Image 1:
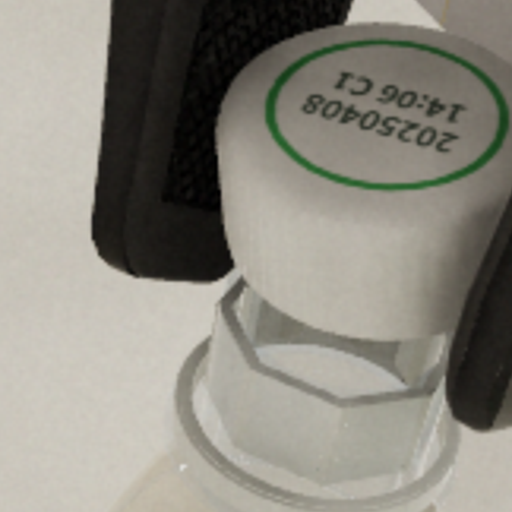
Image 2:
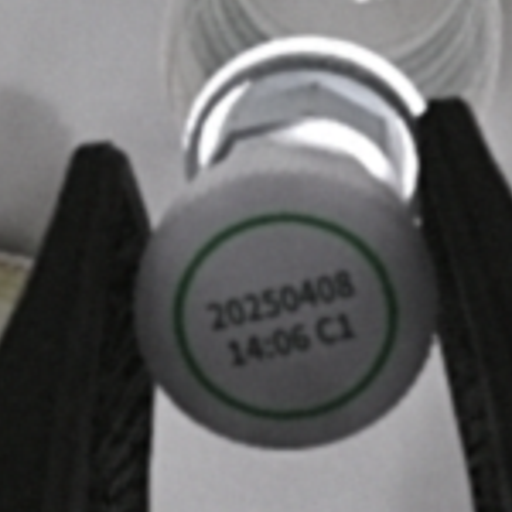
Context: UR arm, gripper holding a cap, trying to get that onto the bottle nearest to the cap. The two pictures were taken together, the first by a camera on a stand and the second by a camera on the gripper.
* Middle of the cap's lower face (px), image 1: (385, 228)
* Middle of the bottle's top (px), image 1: (344, 317)
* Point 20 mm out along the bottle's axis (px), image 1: (385, 151)
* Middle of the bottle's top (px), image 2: (297, 214)
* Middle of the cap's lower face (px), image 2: (287, 279)
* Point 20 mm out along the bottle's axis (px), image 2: (280, 298)
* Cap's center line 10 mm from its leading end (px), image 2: (286, 306)
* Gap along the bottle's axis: 10.0 mm
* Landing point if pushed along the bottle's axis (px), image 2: (295, 239)
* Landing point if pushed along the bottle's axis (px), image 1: (365, 305)

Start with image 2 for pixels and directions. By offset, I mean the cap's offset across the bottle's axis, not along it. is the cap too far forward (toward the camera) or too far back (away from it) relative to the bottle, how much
too far back, 3.3 mm

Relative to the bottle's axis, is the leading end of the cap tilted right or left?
Left

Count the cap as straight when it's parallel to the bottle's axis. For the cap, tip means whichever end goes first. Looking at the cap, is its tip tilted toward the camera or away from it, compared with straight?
away

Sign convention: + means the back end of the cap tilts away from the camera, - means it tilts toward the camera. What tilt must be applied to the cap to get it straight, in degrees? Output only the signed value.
+13
